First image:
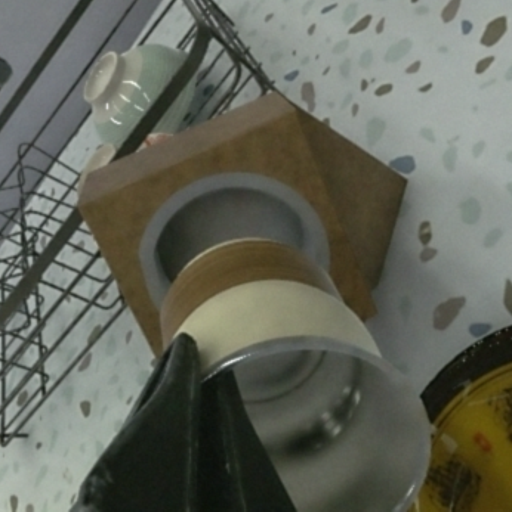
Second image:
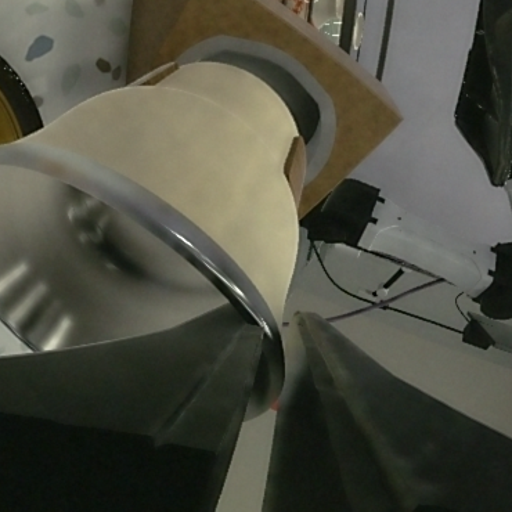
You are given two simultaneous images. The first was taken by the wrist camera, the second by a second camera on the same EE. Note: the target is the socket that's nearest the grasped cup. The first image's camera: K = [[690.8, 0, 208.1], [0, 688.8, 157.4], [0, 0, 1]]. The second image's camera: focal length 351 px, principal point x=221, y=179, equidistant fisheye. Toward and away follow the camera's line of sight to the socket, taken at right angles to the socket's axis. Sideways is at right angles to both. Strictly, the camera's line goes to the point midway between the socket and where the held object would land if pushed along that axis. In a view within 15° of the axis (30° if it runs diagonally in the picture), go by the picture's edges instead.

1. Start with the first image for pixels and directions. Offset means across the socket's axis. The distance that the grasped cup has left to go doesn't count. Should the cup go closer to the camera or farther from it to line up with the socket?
Closer
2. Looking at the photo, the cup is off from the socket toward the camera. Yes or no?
No
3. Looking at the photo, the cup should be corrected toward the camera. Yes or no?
Yes
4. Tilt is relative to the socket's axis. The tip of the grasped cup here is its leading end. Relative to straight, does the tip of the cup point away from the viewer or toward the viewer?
toward
